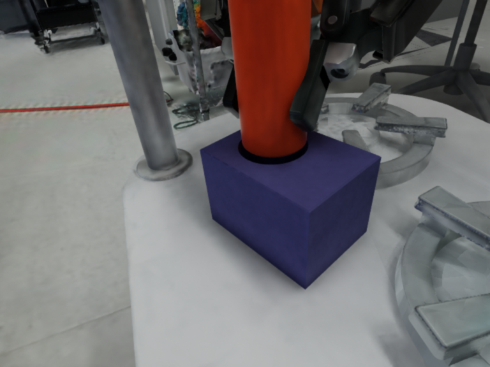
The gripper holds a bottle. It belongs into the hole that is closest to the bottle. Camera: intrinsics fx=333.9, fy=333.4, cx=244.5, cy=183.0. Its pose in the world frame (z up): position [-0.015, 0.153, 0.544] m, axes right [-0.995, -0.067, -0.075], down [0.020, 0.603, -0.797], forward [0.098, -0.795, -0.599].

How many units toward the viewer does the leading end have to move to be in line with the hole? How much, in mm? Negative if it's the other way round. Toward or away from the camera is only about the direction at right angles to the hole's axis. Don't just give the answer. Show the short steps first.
Leading end at (274, 141), hole at (272, 145)
Gap along the axis ≈ 0.9 mm
Pushed straight in, it lands at (274, 142)
Its miss has a component of 2.4 px away from the viewer
Scale that way ≈ 0.94 px/mm
Offset = 2.4 / 0.94 = 2.6 mm
=> 2.6
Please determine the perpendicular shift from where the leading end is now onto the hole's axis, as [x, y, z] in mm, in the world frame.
[0.7, 2.6, 0.0]
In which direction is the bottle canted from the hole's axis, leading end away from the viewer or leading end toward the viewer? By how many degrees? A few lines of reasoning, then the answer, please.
Leading end at (274, 141)
50 mm back along its center line: (270, 44)
If it were straight, that would be at (271, 44)
The difference has a component of 0.1 px toward the viewer
At about 0.6 px/mm, that's 0.1 / 0.6 = 0.2 mm
Its back end leans asin(0.2 / 50) = 0° that way
=> 0 degrees
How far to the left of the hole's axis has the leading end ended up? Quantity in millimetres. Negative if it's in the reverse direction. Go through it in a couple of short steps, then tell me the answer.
Leading end at (274, 141), hole at (272, 145)
Gap along the axis ≈ 0.9 mm
Pushed straight in, it lands at (274, 142)
Its miss has a component of 1.4 px to the right
Scale that way ≈ 1.86 px/mm
Offset = 1.4 / 1.86 = 0.8 mm
=> -0.8
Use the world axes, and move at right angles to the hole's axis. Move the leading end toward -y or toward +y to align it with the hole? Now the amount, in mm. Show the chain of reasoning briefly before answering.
Move to the right ≈ -0.8 mm, along [-1.00, -0.01, 0.00]
Move away from the viewer ≈ -2.6 mm, along [0.01, -1.00, 0.00]
y: -0.8 × -0.01 + -2.6 × -1.0 = 2.6 mm
=> +y, 2.6 mm
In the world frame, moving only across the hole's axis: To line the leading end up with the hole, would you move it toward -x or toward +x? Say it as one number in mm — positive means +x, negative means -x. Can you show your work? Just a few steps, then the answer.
Move to the right ≈ -0.8 mm, along [-1.00, -0.01, 0.00]
Move away from the viewer ≈ -2.6 mm, along [0.01, -1.00, 0.00]
x: -0.8 × -1.0 + -2.6 × 0.01 = 0.8 mm
=> 0.8
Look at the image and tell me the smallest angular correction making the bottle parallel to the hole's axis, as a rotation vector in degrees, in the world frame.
[0, 0, 0]
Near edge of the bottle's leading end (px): (274, 158)
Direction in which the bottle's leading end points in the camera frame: [0.08, 0.79, 0.60]
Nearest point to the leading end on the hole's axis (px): (272, 143)
